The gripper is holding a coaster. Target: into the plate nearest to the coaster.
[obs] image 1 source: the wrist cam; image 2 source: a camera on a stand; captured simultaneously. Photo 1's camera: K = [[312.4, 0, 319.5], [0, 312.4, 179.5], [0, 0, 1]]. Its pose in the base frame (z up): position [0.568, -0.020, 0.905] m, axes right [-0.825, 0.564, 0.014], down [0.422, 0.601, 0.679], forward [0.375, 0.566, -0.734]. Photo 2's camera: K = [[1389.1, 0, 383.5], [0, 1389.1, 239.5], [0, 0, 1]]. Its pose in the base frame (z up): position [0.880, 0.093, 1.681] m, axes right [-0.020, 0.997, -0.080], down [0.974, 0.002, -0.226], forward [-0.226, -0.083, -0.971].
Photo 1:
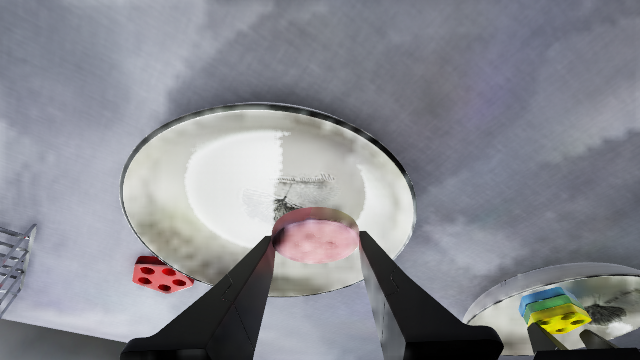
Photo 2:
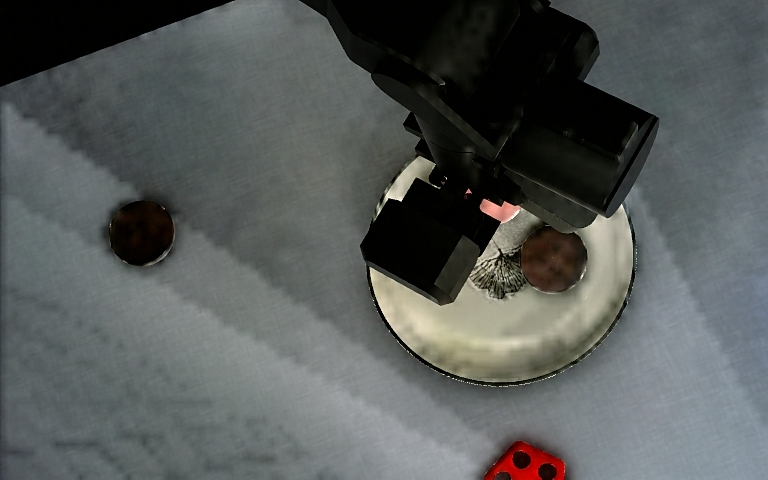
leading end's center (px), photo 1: (315, 231)
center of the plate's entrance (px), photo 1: (273, 230)
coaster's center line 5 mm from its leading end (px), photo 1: (315, 239)
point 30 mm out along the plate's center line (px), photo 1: (268, 272)
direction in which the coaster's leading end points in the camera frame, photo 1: [-0.01, -0.75, 0.66]
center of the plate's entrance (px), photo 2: (499, 253)
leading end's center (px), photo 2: (490, 191)
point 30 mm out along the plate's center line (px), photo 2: (499, 242)
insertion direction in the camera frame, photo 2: [0.08, 0.23, 0.97]
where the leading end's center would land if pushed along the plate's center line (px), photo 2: (490, 199)
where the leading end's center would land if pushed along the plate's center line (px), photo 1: (315, 202)

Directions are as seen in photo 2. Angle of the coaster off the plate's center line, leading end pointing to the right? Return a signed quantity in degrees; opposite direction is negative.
-4

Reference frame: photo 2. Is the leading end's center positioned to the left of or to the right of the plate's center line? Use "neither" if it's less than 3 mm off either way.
left

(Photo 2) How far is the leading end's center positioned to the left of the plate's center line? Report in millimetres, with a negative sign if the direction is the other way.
5.2

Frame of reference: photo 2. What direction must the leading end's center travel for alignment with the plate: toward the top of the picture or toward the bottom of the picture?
down

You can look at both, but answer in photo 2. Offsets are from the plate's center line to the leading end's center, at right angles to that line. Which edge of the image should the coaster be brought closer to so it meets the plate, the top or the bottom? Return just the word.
bottom

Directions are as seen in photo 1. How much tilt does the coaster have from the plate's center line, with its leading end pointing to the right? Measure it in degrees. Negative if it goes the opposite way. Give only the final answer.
0

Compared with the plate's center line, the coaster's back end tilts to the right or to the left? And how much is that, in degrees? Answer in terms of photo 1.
0°

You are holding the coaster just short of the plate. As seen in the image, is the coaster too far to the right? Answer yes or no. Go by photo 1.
Yes

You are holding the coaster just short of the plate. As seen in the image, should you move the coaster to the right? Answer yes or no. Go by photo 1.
No
